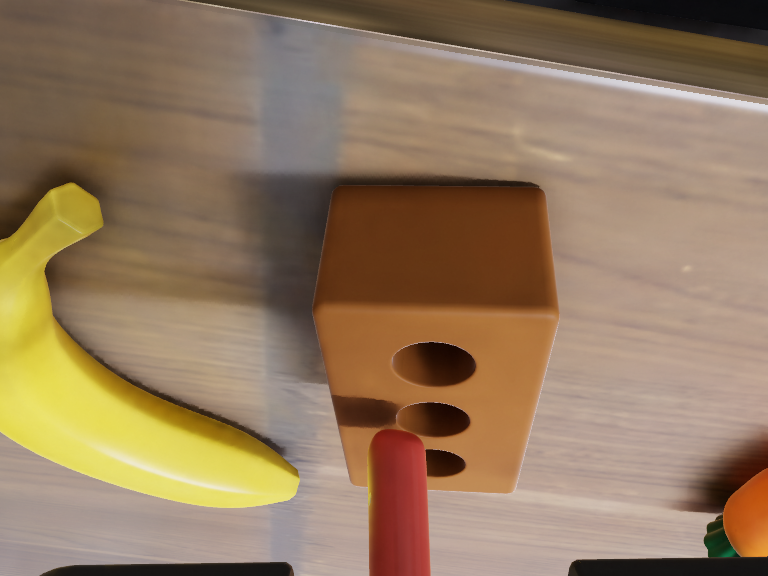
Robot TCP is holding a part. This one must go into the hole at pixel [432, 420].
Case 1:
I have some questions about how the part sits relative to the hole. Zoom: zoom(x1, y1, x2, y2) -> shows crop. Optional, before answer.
zoom(270, 336, 510, 576)
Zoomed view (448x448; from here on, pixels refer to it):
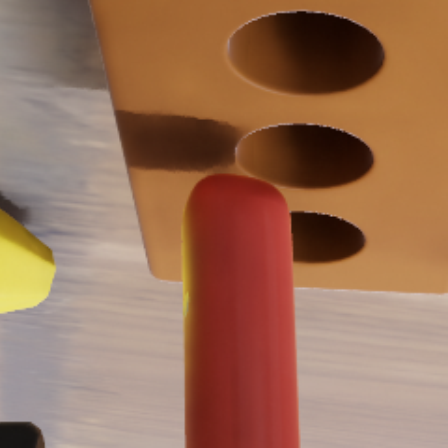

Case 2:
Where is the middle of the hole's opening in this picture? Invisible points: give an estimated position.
[303, 158]

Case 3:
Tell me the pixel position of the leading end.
[235, 184]

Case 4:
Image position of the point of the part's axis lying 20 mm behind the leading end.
[227, 322]

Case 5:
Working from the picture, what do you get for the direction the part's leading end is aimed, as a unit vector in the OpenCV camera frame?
[0.06, -0.77, 0.64]

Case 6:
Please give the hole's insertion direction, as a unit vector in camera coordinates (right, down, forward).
[0.07, -0.77, 0.63]

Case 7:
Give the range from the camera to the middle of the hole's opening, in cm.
18.7 cm

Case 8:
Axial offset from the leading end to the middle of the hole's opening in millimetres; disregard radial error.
6 mm

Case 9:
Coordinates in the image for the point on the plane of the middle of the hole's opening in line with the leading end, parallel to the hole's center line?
[237, 145]

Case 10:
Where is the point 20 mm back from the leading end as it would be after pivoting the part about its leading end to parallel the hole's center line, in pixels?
[226, 322]

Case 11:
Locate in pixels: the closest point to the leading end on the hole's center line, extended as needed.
[302, 196]

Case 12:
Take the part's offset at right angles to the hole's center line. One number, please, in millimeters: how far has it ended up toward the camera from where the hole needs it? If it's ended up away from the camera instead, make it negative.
+3 mm

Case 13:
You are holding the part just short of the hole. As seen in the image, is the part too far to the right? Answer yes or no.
No

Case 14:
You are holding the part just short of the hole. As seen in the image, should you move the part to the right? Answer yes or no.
Yes

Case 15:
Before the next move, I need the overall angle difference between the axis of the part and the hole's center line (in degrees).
1
